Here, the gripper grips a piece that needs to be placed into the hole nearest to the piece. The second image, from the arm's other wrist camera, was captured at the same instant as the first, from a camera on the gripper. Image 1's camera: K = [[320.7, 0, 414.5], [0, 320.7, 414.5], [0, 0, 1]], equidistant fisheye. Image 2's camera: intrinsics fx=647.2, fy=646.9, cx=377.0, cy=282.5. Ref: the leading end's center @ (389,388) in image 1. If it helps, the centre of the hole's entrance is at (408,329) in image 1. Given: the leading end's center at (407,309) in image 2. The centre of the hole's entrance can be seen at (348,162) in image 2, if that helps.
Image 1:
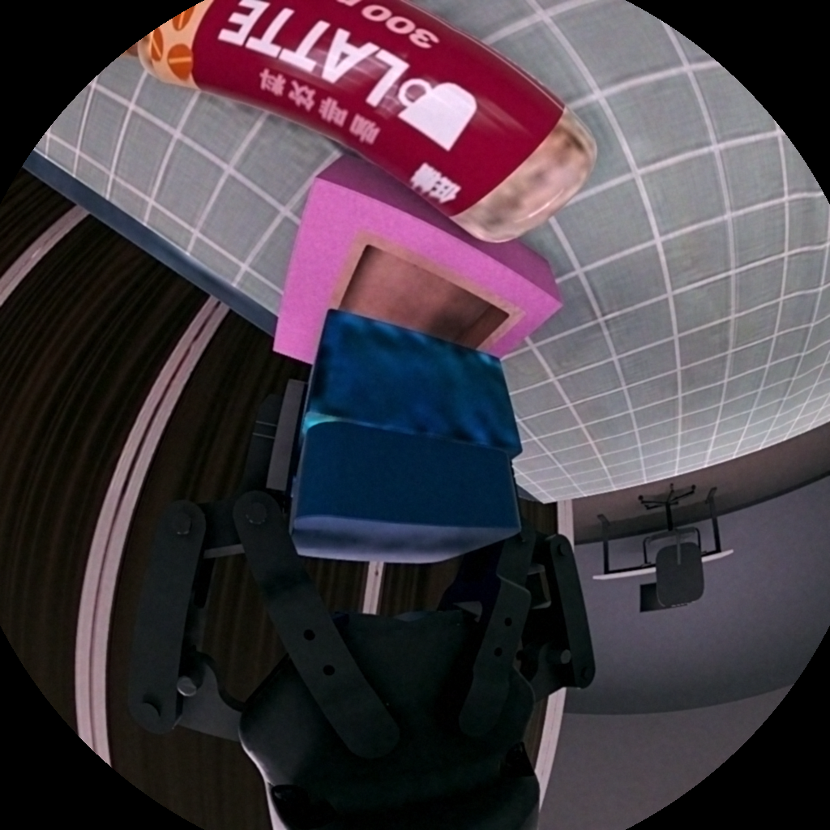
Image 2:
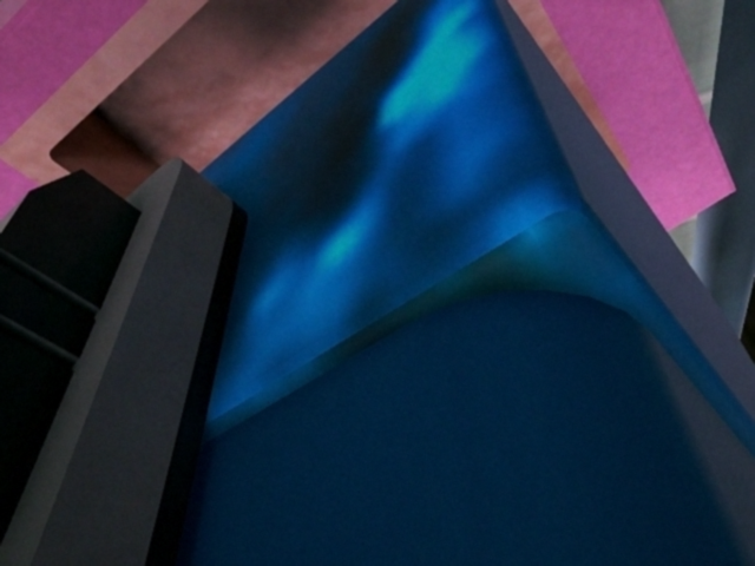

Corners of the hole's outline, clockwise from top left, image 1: (366,243), (511,314), (435,388), (323,345)
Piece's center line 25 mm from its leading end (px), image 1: (389,444)
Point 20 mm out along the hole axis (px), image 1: (402,362)
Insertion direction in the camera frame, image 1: [0.11, -0.85, 0.51]
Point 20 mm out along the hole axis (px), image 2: (368,237)
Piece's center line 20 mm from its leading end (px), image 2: (417,438)
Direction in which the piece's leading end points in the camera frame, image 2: [-0.02, -0.67, 0.74]
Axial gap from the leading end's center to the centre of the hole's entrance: 34 mm
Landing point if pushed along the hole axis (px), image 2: (364,167)
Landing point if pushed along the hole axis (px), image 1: (401,328)
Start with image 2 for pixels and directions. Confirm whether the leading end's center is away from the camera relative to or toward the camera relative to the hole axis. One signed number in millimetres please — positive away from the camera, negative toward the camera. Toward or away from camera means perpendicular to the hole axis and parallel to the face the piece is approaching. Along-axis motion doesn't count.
2
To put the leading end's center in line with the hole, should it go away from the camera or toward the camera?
Toward
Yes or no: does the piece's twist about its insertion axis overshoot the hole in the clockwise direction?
No
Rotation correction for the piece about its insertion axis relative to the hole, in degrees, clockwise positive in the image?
+3
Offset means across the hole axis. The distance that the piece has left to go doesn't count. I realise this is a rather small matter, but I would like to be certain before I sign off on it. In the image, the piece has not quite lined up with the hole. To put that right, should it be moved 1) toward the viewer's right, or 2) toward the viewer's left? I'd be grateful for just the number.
2
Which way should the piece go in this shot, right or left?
It should go left.
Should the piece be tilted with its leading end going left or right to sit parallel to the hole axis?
Left
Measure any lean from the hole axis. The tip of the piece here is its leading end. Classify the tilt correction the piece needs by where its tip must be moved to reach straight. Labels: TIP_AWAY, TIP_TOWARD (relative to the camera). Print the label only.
TIP_TOWARD
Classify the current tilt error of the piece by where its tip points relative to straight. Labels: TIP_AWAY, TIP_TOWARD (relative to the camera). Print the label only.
TIP_AWAY
